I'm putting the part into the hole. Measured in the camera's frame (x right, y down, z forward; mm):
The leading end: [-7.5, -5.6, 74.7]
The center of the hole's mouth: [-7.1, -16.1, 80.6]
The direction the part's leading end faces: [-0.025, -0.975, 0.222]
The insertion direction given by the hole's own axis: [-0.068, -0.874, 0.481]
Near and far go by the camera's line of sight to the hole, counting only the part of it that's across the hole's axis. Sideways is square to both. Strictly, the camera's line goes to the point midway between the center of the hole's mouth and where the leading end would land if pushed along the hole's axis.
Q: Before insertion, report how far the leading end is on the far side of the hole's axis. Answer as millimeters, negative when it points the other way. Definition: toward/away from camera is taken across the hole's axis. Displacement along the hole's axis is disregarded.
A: -0.1
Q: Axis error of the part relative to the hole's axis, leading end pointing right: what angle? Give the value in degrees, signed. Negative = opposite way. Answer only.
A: +1
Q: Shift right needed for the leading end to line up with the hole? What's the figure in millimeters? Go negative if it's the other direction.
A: +1.2
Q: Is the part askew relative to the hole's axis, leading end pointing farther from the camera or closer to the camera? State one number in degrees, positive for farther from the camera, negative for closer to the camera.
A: -16
